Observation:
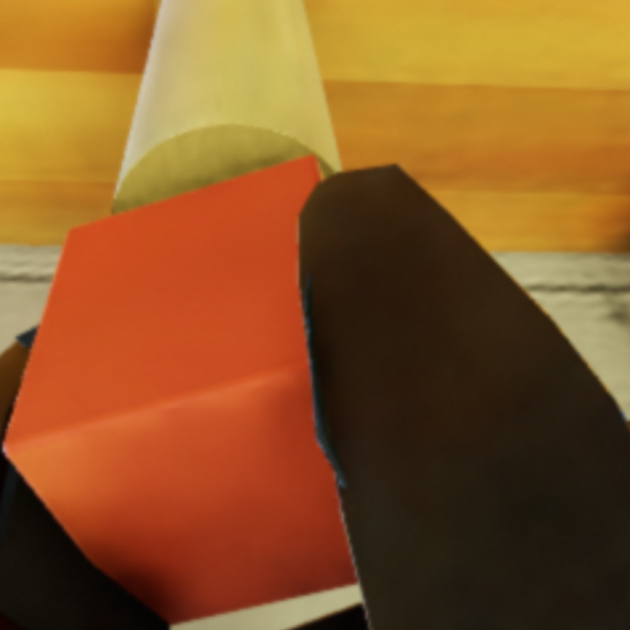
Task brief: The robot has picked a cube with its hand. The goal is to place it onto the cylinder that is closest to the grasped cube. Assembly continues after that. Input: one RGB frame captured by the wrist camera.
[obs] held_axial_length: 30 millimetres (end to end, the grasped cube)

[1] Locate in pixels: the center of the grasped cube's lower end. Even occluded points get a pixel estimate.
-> (233, 288)

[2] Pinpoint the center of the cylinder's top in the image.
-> (232, 230)

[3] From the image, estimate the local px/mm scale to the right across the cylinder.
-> 8.3

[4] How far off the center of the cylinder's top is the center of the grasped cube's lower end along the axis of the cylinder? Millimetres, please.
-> 4.7 mm

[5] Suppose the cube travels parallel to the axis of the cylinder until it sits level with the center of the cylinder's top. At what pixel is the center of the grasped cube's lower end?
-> (233, 263)

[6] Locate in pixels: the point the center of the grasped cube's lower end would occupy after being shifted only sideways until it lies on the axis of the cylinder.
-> (232, 253)

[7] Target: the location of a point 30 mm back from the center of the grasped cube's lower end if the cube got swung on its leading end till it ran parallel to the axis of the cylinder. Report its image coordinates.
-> (233, 511)

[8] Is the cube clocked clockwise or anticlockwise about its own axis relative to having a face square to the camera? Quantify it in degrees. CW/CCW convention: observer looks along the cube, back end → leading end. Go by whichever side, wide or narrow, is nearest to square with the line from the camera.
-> anticlockwise, 20°

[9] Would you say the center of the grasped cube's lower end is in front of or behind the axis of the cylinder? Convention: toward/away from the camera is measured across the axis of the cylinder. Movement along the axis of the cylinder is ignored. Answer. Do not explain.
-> behind

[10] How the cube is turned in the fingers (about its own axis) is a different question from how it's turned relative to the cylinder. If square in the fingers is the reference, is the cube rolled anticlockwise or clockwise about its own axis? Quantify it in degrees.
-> clockwise, 13°

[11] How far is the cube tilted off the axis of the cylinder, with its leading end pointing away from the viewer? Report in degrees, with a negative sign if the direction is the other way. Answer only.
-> 1

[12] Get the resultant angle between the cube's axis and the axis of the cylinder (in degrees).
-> 1°
